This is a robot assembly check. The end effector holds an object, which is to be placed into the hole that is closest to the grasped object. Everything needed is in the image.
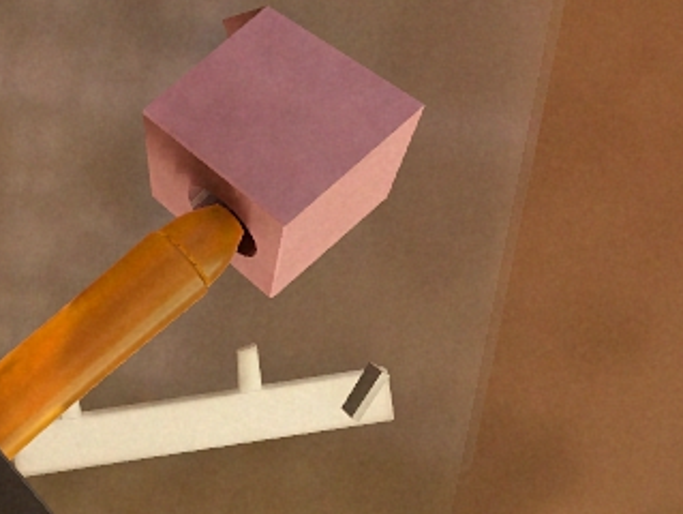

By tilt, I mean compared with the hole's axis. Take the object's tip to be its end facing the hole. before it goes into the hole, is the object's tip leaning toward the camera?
yes
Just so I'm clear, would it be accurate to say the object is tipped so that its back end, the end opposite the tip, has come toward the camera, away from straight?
No
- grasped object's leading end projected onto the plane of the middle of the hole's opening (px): (235, 213)
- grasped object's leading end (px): (229, 218)
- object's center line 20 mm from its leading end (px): (140, 294)
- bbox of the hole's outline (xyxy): [187, 186, 256, 256]
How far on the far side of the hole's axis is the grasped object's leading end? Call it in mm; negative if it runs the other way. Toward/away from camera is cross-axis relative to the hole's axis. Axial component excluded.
-8.3
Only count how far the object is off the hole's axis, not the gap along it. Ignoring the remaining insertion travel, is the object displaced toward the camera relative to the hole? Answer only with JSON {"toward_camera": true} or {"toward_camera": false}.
{"toward_camera": true}
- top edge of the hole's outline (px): (189, 188)
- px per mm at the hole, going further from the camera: 1.9
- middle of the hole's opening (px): (221, 221)
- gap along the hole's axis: 1.4 mm
